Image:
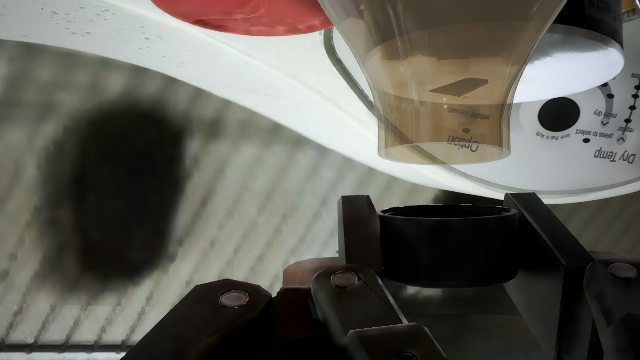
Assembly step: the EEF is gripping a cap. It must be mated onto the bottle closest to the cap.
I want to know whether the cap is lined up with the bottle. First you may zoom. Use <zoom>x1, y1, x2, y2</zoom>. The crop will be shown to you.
<zoom>320, 60, 560, 300</zoom>
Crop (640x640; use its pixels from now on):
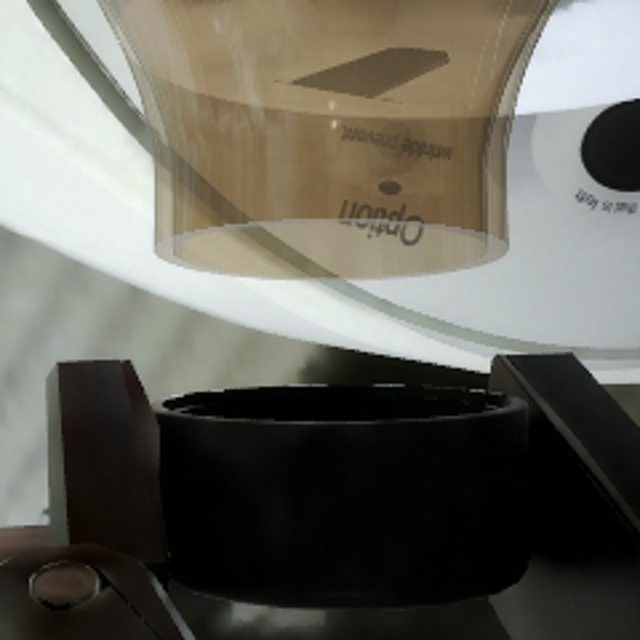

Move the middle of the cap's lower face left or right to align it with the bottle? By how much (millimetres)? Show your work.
Leading end at [334, 401], bottle at [329, 253]
Gap along the axis ≈ 10.0 mm
Pushed straight on, it lands at [335, 278]
Its miss has a component of 6.6 px right
Scale that way ≈ 13.09 px/mm
Offset = 6.6 / 13.09 = 0.5 mm
So: Left, 0.5 mm

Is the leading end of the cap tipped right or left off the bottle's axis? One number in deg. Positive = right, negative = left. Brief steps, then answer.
Leading end at [334, 401]
10 mm back along its center line: [336, 526]
If it were straight, that would be at [332, 528]
The difference has a component of 3.7 px right
At about 12.8 px/mm, that's 3.7 / 12.8 = 0.3 mm
Its back end leans asin(0.3 / 10) = 2° that way, so its leading end points left
So: -2

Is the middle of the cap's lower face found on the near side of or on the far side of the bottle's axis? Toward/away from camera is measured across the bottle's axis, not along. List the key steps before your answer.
Leading end at [334, 401], bottle at [329, 253]
Gap along the axis ≈ 10.0 mm
Pushed straight on, it lands at [335, 278]
Its miss has a component of 24.2 px to the far side
Scale that way ≈ 2.21 px/mm
Offset = 24.2 / 2.21 = 11.0 mm
So: Far side

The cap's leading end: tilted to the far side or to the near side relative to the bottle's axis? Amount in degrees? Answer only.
Near side, 12°

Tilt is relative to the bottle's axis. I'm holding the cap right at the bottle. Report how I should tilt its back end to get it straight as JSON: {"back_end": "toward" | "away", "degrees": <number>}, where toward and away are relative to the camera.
{"back_end": "toward", "degrees": 12}
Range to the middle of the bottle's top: 15.0 cm
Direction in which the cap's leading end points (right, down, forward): [-0.03, -1.00, -0.06]
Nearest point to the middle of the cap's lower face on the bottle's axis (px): [327, 386]
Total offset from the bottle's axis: 11.0 mm
